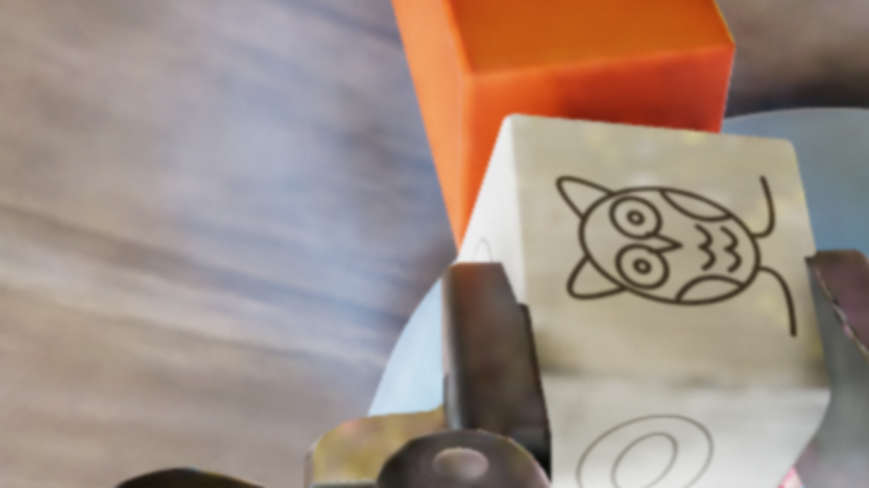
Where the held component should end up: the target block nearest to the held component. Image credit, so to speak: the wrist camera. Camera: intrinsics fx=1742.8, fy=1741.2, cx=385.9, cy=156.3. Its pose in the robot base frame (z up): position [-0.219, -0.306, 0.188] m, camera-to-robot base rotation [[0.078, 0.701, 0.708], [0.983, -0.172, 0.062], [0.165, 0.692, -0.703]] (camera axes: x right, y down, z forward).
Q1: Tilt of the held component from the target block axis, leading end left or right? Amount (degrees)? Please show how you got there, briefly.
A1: Leading end at (612, 212)
20 mm back along its center line: (632, 375)
If it were straight, that would be at (664, 359)
The difference has a component of 35.9 px left
At about 10.31 px/mm, that's 35.9 / 10.31 = 3.5 mm
Its rear end leans asin(3.5 / 20) = 10° that way, so its leading end points right
=> right, 10 deg
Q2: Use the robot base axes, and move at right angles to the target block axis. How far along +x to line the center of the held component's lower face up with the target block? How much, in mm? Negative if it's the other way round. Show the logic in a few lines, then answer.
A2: Move right ≈ 0.0 mm, along [-0.24, 0.97, 0.00]
Move to the far side ≈ -0.8 mm, along [0.97, 0.24, 0.00]
x: 0.0 × -0.24 + -0.8 × 0.97 = -0.8 mm
=> -0.8
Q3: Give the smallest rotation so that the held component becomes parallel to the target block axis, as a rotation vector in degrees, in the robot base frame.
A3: [-9, -6, 0]
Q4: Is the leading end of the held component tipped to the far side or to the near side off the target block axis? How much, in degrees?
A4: near side, 4 deg
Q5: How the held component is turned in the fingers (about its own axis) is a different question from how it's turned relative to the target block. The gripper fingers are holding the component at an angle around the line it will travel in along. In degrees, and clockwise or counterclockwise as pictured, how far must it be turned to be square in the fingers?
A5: 9 degrees, counterclockwise
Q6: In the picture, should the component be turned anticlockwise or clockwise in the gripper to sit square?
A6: anticlockwise
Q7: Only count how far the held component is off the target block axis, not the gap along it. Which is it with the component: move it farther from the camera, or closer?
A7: Move it closer to the camera, 0.8 mm.
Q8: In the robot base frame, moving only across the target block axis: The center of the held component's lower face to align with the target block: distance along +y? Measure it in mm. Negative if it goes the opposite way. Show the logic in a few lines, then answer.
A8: Move right ≈ 0.0 mm, along [-0.24, 0.97, 0.00]
Move to the far side ≈ -0.8 mm, along [0.97, 0.24, 0.00]
y: 0.0 × 0.97 + -0.8 × 0.24 = -0.2 mm
=> -0.2
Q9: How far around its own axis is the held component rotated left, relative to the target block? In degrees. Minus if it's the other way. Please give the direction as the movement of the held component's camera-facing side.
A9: -9
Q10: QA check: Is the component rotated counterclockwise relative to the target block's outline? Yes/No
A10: No
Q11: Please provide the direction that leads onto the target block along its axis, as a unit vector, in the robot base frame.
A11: [0.00, 0.00, -1.00]
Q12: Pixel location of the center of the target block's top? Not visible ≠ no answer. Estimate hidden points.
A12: (593, 161)
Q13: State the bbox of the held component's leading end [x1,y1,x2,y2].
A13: [446, 108, 795, 302]
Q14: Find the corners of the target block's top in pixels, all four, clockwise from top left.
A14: (465, 77), (740, 44), (706, 235), (459, 267)
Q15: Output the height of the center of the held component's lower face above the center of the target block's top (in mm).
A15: 7.1 mm
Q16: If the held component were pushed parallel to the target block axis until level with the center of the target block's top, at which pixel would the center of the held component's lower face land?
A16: (595, 165)
